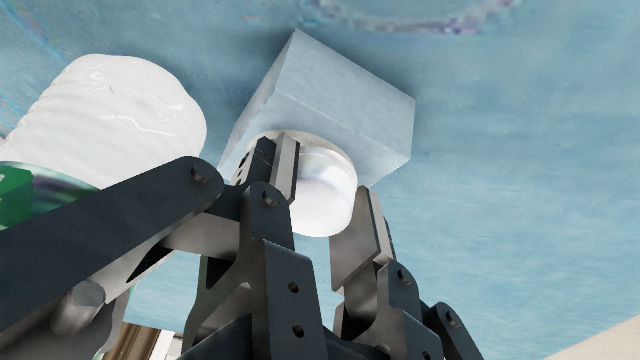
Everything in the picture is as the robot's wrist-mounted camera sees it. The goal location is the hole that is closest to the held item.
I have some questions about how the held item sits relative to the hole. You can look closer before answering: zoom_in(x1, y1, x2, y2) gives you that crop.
zoom_in(210, 80, 420, 290)
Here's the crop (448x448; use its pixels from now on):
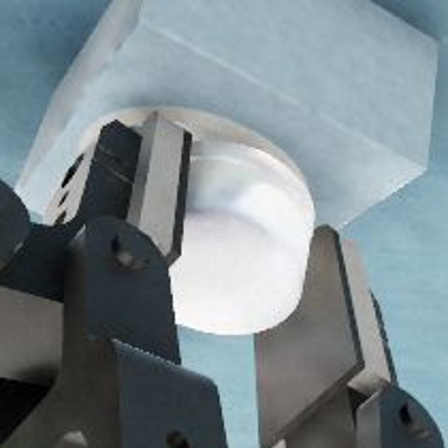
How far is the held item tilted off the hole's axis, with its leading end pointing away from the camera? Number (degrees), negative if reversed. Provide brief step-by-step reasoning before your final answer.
If it were straight, the held item would be seen about 57° from end-on
It's seen about 46° from end-on
Its tail end leans 57 - 46 = 11° nearer to the camera, so its leading end points further from the camera
Final answer: 11
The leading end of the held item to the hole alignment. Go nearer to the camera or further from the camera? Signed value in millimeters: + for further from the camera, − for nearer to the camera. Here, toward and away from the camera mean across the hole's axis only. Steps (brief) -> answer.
Leading end at (230,200), hole at (193,183)
Gap along the axis ≈ 4.7 mm
Pushed straight in, it lands at (235,179)
Its miss has a component of 14.3 px nearer to the camera
Scale that way ≈ 3.05 px/mm
Offset = 14.3 / 3.05 = 4.7 mm
Final answer: 4.7
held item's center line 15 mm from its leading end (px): (214,264)
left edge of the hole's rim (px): (99,159)
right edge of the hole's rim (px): (286,207)
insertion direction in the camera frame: [0.19, -0.83, 0.53]
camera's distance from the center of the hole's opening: 15.9 cm
